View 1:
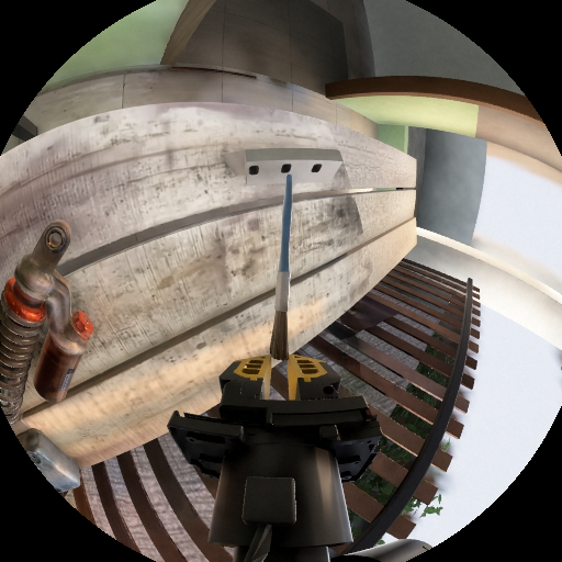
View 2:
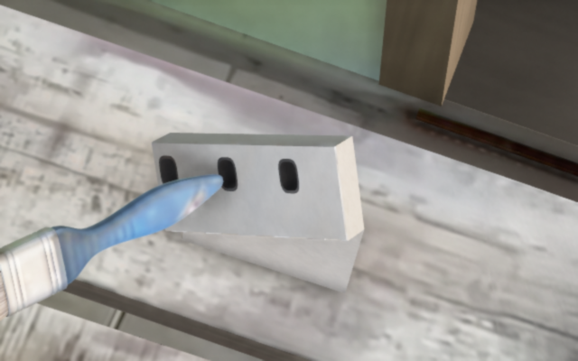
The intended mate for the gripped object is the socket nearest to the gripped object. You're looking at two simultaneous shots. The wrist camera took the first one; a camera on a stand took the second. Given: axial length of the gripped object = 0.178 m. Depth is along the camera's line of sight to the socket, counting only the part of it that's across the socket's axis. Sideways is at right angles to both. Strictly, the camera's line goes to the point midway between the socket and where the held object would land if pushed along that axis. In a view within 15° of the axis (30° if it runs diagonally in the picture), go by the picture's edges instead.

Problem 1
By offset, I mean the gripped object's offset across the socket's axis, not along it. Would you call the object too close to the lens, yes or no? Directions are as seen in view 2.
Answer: Yes
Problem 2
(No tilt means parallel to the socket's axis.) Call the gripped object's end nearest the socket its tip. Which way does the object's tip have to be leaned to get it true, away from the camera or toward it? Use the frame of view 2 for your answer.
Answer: Away
